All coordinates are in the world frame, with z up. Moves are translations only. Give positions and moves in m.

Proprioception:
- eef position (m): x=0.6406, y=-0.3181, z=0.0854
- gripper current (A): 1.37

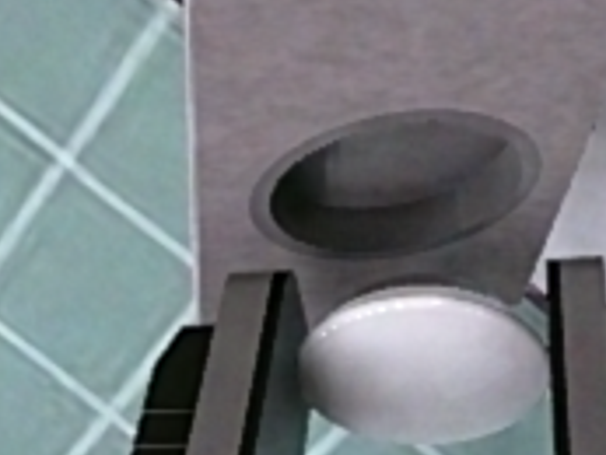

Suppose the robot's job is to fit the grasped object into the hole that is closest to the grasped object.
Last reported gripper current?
1.37 A
